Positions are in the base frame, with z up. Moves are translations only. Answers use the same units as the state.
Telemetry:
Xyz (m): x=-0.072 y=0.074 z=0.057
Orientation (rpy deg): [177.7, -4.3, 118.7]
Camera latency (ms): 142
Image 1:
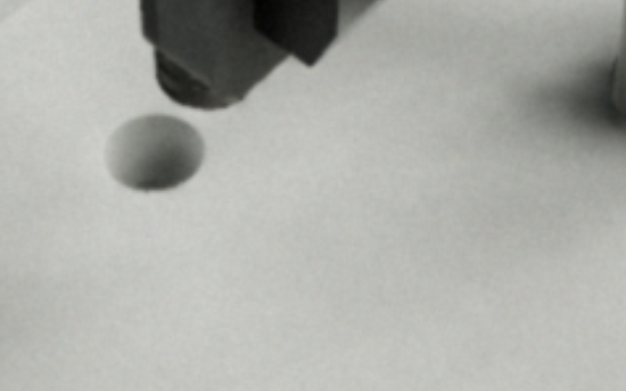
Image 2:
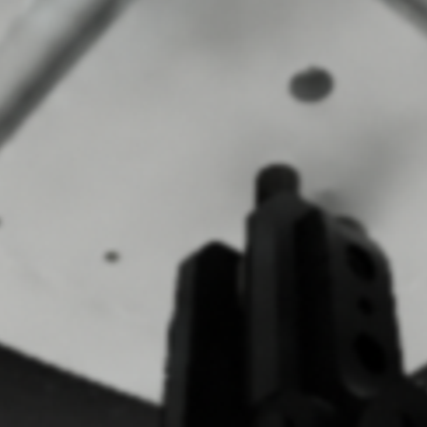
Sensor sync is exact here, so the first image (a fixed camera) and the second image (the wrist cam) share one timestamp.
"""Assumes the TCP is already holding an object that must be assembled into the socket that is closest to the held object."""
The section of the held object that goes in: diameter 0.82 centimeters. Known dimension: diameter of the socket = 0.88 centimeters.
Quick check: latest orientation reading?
[177.7, -4.3, 118.7]

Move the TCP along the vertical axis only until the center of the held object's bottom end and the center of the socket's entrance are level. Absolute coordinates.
x=-0.072 y=0.074 z=0.038
